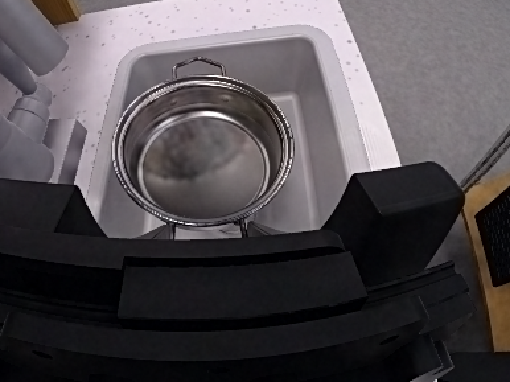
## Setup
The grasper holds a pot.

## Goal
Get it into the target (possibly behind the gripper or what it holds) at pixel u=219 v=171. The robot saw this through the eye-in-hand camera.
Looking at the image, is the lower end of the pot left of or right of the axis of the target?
left
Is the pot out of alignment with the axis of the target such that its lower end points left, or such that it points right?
left
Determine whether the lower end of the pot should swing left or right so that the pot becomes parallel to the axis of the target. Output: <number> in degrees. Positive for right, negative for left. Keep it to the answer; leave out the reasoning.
11
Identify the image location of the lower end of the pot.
[203, 166]
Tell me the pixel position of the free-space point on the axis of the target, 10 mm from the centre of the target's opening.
[217, 164]
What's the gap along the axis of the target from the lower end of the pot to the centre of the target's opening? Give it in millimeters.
8 mm
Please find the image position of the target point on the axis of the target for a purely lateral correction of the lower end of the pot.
[217, 165]
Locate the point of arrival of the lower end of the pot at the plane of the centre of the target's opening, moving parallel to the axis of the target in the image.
[205, 172]
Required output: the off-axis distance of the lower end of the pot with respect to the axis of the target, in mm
9 mm
